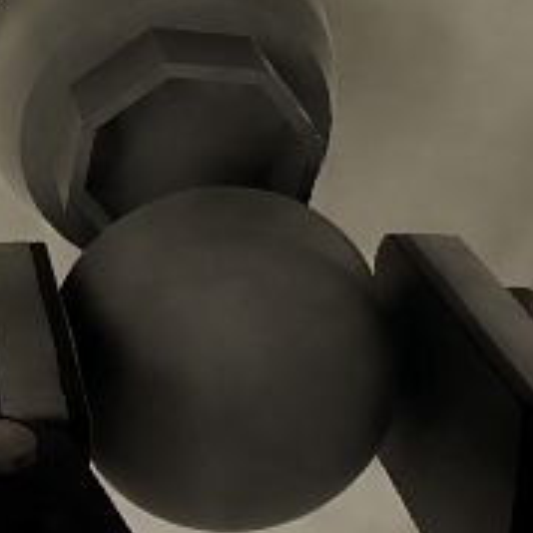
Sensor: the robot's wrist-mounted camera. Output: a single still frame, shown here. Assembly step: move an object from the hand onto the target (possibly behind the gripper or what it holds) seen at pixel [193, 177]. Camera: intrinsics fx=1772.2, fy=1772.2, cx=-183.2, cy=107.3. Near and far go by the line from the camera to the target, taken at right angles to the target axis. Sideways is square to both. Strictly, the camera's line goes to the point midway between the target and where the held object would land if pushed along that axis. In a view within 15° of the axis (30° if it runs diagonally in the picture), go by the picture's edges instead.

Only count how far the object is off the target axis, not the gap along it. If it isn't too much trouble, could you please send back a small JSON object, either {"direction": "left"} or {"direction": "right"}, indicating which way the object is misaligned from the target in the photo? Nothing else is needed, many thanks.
{"direction": "left"}
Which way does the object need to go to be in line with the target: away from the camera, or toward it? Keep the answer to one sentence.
It needs to go toward the camera.
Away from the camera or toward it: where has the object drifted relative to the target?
Away from it
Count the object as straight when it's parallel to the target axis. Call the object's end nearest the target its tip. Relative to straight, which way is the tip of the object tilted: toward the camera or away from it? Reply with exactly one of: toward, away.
away
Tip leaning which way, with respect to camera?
Away from the camera.
